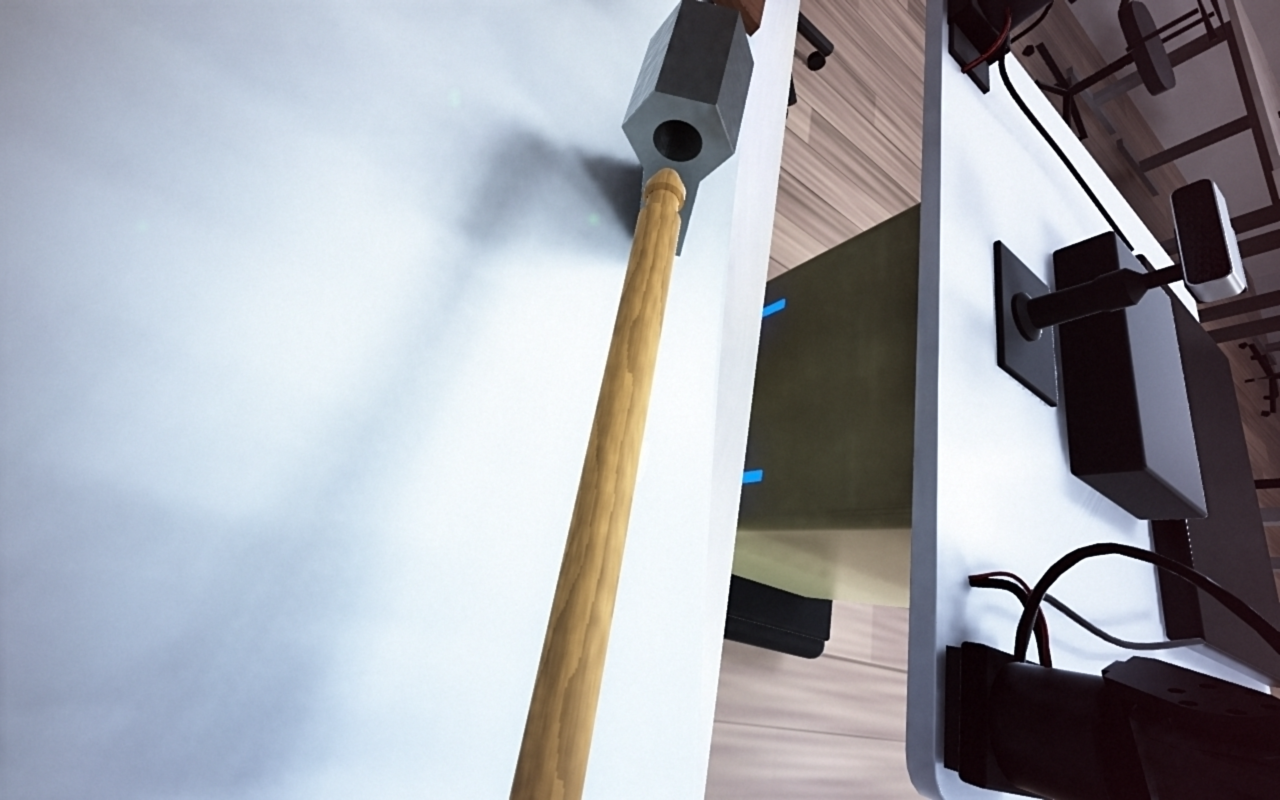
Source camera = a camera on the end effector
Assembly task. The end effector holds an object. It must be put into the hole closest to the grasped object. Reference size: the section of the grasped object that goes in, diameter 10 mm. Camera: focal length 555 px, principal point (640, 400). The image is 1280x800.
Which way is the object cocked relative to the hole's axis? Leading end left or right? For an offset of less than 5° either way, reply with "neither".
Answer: neither
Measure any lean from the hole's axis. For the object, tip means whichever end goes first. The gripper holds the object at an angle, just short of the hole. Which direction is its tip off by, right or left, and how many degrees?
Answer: Left, 3 degrees
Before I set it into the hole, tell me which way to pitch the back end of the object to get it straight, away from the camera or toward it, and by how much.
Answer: Away from the camera by 6°
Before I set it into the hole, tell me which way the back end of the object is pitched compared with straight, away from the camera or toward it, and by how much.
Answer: Toward the camera by 6°
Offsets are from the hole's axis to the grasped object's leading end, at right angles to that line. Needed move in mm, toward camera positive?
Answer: 1 mm
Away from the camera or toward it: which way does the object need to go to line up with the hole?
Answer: toward
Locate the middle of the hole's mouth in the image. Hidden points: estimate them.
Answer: (677, 141)
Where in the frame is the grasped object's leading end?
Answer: (667, 177)
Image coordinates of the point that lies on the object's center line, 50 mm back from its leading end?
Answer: (635, 344)
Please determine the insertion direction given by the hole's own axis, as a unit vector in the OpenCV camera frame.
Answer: [0.22, -0.90, 0.38]
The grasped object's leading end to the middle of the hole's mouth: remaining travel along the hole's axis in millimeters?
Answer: 11 mm
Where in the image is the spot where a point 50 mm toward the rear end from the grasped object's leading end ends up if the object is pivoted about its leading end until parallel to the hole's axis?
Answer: (619, 353)
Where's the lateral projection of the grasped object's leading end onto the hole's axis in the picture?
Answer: (668, 174)
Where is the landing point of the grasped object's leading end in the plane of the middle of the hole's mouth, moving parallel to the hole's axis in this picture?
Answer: (676, 145)
